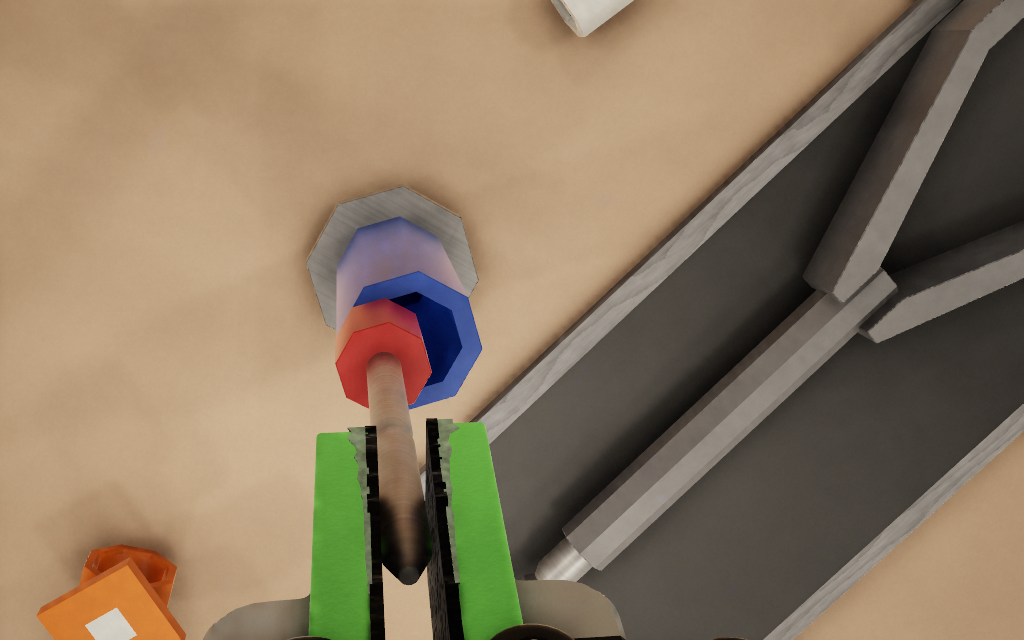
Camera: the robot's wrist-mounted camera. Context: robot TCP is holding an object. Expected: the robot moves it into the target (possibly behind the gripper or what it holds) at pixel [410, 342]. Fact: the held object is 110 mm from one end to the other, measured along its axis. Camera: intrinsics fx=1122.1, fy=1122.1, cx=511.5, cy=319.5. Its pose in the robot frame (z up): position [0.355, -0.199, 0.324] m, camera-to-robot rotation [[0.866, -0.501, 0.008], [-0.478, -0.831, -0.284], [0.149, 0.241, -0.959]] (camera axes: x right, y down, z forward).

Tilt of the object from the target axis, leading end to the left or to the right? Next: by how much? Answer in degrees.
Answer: Right, 0.3°

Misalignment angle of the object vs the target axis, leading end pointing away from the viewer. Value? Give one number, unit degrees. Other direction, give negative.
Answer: -0.4

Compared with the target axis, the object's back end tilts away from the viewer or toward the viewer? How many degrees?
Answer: Away, 0.4°

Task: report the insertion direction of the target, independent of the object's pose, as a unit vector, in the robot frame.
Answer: [0.00, 0.00, -1.00]

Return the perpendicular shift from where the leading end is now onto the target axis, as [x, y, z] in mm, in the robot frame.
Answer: [5.3, -4.0, 0.0]

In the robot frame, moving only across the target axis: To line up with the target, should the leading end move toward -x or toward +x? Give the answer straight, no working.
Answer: +x

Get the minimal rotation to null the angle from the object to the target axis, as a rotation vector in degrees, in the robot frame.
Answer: [0, 0, 0]

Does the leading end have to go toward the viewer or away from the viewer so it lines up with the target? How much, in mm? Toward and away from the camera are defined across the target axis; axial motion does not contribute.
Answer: Away, 2.0 mm

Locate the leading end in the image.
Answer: (380, 340)

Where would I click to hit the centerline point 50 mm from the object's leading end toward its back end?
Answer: (389, 416)

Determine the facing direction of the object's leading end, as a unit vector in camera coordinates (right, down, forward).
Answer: [-0.14, -0.25, 0.96]

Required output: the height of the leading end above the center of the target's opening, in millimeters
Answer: 1.0 mm

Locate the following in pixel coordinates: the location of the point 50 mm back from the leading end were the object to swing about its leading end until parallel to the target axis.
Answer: (390, 414)

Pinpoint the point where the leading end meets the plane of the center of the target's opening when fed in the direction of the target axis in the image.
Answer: (380, 339)
